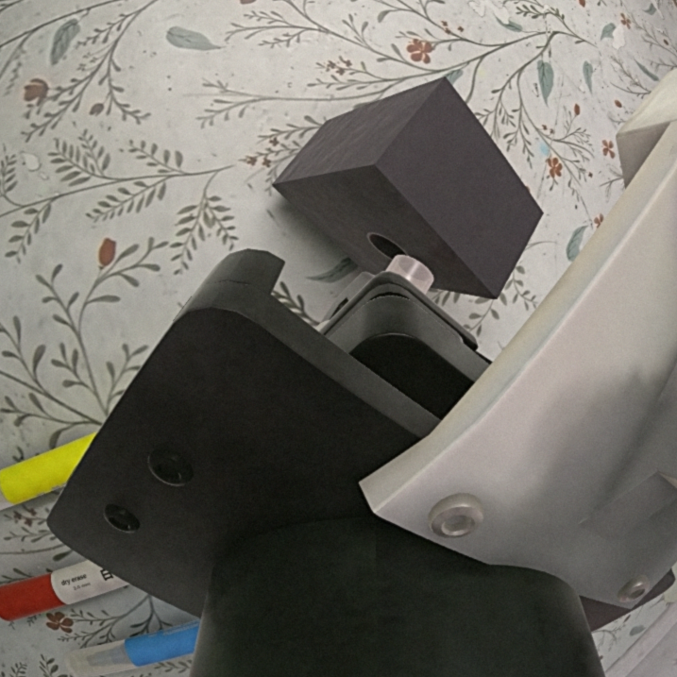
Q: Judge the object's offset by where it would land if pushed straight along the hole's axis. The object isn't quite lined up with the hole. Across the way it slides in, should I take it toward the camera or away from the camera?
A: away

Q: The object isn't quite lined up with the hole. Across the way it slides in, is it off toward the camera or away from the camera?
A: toward

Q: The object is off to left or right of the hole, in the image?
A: Right

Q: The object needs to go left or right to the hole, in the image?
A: Left

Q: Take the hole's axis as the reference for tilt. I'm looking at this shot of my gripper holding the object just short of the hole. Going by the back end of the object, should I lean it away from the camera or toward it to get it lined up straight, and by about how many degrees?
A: Away from the camera, 6°
